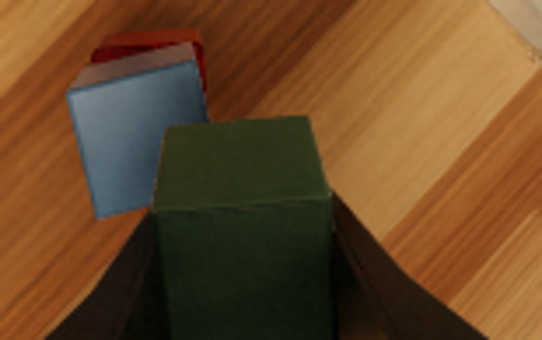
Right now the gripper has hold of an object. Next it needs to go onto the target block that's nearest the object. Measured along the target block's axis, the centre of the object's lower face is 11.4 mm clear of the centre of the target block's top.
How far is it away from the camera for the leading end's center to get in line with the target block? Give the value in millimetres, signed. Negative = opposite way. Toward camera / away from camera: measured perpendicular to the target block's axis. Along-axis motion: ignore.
-7.9
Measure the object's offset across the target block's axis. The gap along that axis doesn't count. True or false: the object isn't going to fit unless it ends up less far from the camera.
True
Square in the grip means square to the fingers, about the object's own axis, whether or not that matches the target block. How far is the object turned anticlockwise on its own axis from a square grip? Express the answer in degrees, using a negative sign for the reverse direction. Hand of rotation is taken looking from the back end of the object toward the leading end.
1.4
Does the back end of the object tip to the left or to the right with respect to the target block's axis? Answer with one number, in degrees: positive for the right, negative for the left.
-5.5
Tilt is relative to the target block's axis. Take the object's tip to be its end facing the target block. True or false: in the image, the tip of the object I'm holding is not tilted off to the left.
True
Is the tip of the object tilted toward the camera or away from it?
toward
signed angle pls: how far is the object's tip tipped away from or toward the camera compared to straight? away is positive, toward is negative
-12.1°
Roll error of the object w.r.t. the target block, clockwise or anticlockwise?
Clockwise
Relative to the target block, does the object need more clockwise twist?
No.
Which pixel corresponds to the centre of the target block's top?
(145, 140)
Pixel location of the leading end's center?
(242, 182)
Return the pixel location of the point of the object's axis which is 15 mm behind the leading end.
(244, 229)
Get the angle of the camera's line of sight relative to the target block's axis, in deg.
16.4
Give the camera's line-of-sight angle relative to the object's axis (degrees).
32.3
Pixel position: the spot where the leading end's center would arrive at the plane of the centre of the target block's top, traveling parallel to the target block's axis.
(236, 164)
